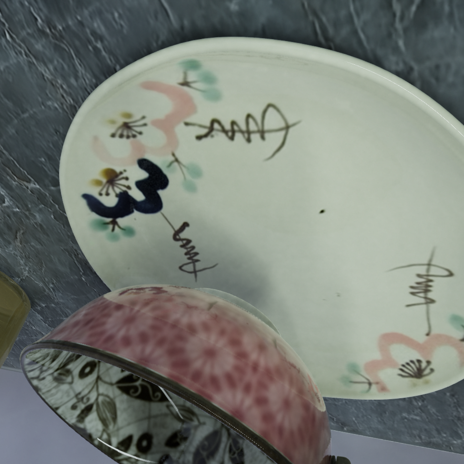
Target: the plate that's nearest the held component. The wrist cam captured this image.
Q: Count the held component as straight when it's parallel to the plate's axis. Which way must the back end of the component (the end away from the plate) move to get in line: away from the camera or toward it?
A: Toward it

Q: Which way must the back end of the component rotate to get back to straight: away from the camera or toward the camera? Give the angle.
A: Toward the camera, 4°

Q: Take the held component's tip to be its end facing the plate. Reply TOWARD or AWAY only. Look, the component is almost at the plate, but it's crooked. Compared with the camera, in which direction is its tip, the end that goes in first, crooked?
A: TOWARD

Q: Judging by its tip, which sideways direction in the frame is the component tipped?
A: Right

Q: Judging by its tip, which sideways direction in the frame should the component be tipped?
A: Left

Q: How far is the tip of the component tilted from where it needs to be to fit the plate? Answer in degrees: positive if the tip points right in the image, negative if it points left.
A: +5°

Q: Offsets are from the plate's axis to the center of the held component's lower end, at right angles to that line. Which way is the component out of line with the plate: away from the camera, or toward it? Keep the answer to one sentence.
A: It is out of line away from the camera.

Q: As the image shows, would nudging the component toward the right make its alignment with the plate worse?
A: No

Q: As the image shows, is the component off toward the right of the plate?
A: No
